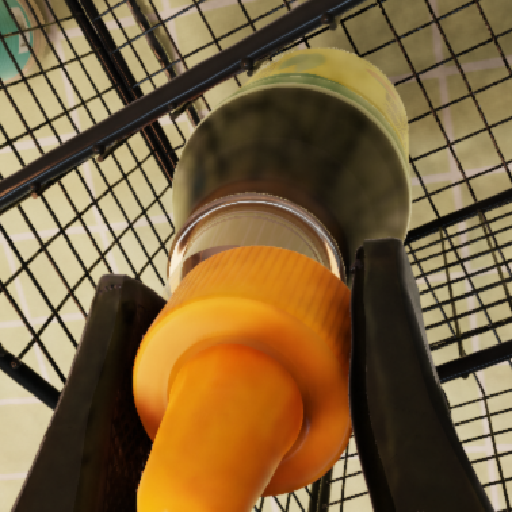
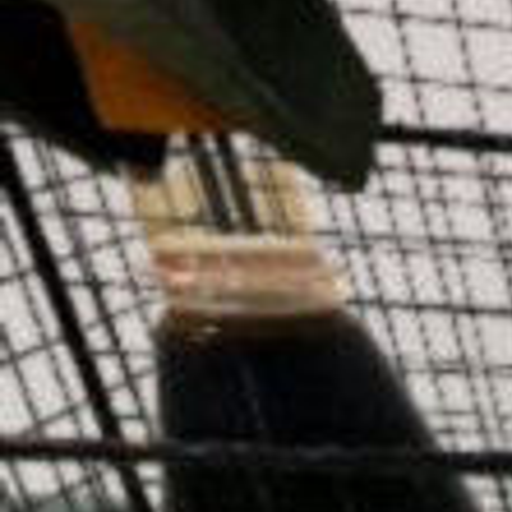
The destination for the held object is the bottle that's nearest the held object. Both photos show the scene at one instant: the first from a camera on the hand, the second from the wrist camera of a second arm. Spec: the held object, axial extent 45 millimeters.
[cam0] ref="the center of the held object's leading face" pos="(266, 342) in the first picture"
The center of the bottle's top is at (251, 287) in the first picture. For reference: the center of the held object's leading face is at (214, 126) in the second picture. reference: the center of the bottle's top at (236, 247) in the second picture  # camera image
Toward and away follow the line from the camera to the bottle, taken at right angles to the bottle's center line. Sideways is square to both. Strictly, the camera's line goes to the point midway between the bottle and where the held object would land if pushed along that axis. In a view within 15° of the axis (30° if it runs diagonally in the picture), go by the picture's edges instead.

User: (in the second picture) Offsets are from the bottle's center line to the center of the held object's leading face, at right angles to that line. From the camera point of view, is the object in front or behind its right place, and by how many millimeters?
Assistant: In front, 4.8 mm
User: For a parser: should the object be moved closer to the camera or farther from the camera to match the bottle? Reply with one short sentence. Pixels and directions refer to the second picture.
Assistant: It should be moved farther from the camera.
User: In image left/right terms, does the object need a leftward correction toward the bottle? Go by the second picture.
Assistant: Yes
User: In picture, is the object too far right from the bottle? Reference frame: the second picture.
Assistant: Yes
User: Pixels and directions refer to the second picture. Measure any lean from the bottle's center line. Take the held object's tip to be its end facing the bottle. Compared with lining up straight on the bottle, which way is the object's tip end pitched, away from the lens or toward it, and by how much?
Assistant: Toward the lens, 2.7°
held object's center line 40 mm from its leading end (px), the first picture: (190, 504)
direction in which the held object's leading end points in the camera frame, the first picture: [0.27, -0.31, 0.91]
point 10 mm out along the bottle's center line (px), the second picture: (214, 185)
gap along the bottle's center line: 19.9 mm
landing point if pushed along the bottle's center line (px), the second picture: (257, 252)
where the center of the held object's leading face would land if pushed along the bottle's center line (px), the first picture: (283, 292)
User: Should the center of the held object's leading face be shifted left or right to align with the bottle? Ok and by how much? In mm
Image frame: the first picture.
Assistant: left, 5.5 mm
